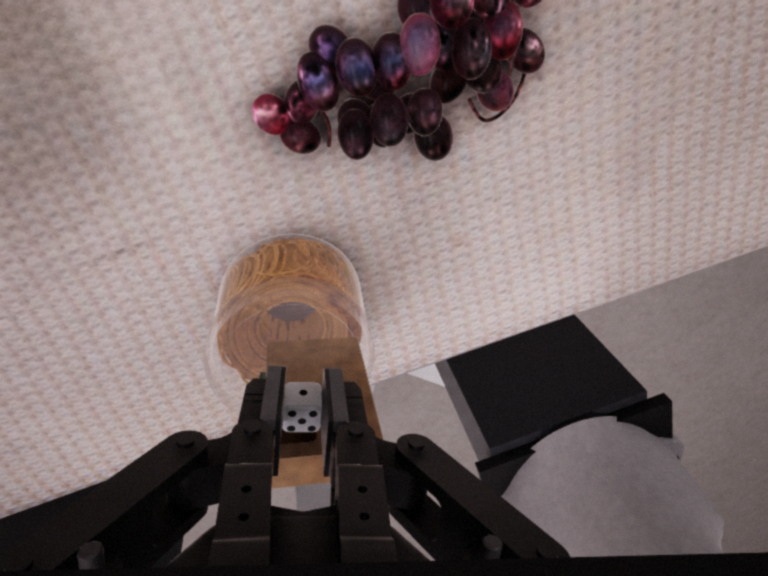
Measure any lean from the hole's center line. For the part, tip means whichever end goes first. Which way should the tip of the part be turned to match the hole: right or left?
Right

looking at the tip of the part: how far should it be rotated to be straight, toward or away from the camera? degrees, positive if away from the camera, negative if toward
-4°

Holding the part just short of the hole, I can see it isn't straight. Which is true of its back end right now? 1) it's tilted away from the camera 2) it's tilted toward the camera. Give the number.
2

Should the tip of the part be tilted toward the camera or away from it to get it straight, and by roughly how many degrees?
Toward the camera, 4°

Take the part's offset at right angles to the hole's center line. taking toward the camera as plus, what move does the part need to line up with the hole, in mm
-3.1 mm

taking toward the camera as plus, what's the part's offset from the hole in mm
+3.1 mm

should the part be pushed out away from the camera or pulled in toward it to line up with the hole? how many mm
pushed out away from the camera, 3.1 mm

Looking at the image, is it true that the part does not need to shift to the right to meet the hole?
Yes

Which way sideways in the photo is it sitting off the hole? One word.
right
